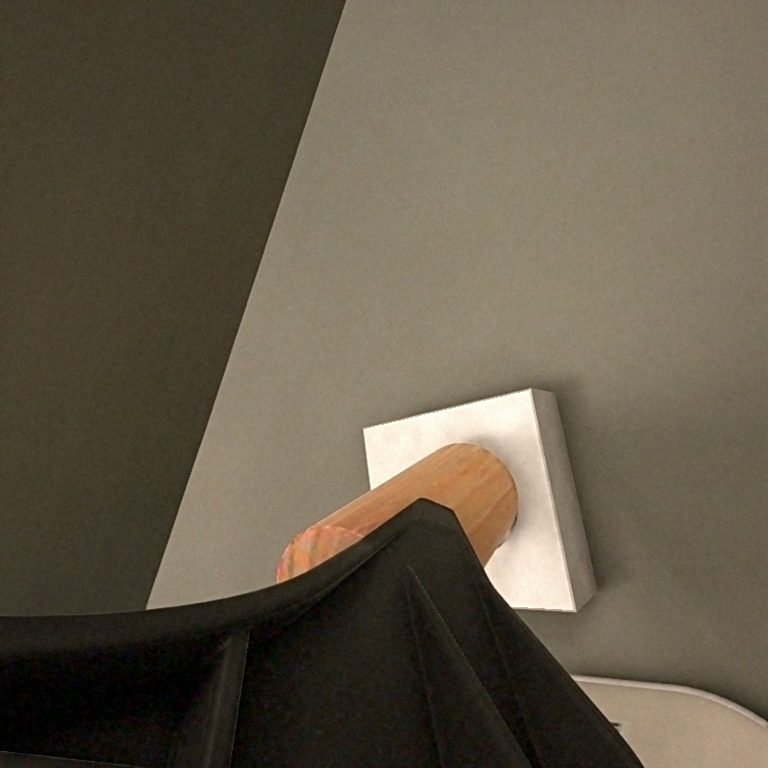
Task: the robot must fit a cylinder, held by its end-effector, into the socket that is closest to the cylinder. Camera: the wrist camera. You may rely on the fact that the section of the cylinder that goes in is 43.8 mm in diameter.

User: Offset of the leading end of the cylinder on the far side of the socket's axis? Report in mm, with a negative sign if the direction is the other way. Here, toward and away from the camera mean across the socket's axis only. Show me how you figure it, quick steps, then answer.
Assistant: Leading end at [466, 493], socket at [465, 498]
Gap along the axis ≈ 9.4 mm
Pushed straight in, it lands at [476, 491]
Its miss has a component of 12.2 px nearer to the camera
Scale that way ≈ 1.99 px/mm
Offset = 12.2 / 1.99 = 6.1 mm
=> -6.1
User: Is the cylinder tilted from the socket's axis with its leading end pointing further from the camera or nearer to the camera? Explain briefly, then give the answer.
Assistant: Leading end at [466, 493]
10 mm back along its center line: [458, 501]
If it were straight, that would be at [454, 495]
The difference has a component of 2.1 px nearer to the camera
At about 2.13 px/mm, that's 2.1 / 2.13 = 1.0 mm
Its rear end leans asin(1.0 / 10) = 6° that way, so its leading end points further from the camera
=> Further
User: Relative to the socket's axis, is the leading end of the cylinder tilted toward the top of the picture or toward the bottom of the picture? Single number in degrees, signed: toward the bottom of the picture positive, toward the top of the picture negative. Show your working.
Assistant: Leading end at [466, 493]
10 mm back along its center line: [458, 501]
If it were straight, that would be at [454, 495]
The difference has a component of 6.1 px toward the bottom of the picture
At about 2.56 px/mm, that's 6.1 / 2.56 = 2.4 mm
Its rear end leans asin(2.4 / 10) = 14° that way, so its leading end points toward the top of the picture
=> -14
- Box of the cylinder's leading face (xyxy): [419, 442, 518, 543]
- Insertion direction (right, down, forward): [0.63, 0.08, 0.78]
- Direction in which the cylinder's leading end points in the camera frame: [0.48, -0.11, 0.87]
